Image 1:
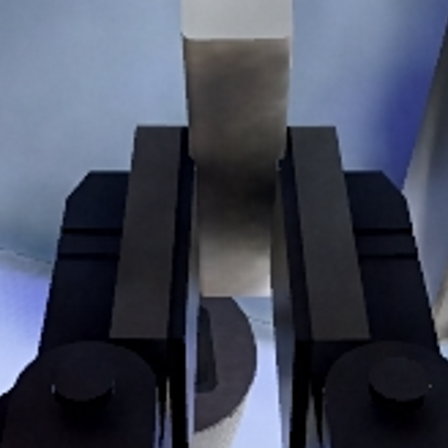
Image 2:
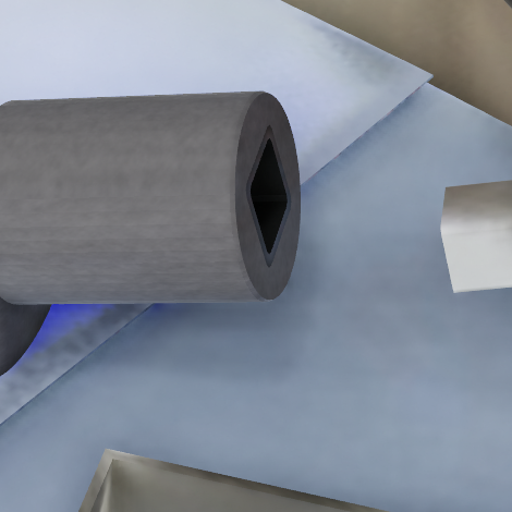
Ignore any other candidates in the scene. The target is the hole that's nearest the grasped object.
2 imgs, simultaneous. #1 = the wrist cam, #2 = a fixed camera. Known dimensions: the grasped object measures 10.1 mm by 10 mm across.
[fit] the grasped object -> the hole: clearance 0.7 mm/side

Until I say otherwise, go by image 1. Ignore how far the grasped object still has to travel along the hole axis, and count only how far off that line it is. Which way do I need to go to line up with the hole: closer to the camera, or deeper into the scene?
Closer to the camera.
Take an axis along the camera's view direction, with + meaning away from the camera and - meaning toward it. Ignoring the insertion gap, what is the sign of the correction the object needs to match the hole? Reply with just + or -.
-
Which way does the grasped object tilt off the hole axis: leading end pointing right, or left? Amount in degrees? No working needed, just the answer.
Right, 6°
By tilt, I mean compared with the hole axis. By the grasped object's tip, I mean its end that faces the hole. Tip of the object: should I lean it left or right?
Left.
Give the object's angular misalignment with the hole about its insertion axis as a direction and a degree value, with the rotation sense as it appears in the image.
clockwise 6 deg
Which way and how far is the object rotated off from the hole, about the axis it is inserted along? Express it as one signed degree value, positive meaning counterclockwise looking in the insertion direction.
-6°
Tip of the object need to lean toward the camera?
Yes
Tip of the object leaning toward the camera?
No
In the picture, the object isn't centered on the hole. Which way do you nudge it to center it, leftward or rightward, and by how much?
Leftward, 7 mm
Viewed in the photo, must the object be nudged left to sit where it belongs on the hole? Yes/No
Yes
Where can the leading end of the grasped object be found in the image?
(236, 261)
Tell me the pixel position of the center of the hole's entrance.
(167, 350)
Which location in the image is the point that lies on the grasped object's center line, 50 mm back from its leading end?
(236, 22)
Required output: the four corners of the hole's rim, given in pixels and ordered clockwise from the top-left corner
(125, 318), (200, 313), (208, 383), (132, 389)
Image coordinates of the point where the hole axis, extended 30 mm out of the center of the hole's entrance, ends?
(182, 256)
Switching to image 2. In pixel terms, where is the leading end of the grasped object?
(450, 239)
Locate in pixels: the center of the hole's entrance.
(269, 196)
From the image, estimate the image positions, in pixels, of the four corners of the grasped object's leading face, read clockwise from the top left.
(445, 183), (459, 249), (454, 296), (440, 229)
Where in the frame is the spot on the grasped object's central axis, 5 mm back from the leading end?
(489, 235)
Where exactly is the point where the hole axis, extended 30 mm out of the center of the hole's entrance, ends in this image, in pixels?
(495, 190)
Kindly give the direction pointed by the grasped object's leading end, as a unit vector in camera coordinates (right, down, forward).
[-0.98, 0.11, 0.18]
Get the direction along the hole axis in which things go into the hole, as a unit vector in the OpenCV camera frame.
[-0.96, 0.03, 0.27]
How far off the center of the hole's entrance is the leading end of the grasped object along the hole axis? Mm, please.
25 mm
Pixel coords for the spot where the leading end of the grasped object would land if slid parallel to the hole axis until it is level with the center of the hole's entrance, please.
(257, 242)
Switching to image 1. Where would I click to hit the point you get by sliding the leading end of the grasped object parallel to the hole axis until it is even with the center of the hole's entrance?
(217, 339)
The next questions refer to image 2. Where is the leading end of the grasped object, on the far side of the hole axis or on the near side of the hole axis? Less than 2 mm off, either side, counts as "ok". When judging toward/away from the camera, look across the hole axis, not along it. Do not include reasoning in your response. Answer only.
Near side
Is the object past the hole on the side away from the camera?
No
